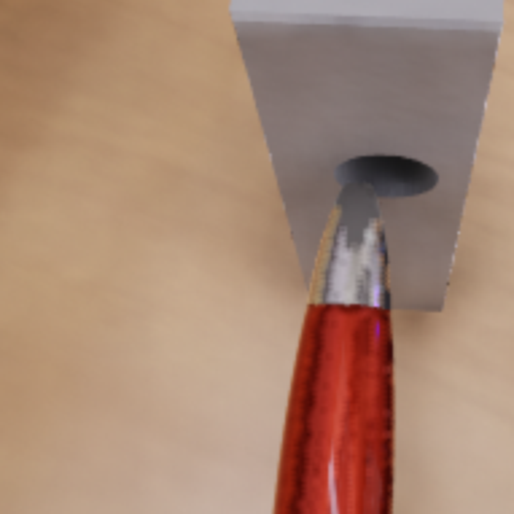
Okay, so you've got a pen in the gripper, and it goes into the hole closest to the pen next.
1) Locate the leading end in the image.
(358, 185)
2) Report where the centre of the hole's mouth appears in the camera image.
(386, 177)
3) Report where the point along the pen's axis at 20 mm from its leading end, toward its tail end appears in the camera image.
(345, 354)
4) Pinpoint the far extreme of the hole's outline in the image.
(384, 197)
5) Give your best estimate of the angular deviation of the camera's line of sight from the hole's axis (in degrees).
67
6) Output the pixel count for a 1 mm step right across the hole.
8.0
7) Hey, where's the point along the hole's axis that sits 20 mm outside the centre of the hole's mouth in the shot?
(377, 336)
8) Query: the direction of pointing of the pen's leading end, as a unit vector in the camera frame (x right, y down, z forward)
[0.07, -0.95, 0.30]
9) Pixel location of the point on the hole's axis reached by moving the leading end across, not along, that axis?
(385, 197)
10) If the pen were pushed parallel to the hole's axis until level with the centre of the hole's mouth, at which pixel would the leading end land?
(360, 164)
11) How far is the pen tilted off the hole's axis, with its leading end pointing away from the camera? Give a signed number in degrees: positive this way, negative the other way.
-7
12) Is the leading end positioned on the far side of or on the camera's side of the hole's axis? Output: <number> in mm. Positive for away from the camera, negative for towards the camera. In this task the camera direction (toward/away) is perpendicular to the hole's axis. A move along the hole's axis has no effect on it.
-3.4
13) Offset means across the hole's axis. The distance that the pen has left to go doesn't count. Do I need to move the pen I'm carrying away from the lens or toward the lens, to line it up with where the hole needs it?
I need to move it away from the lens.
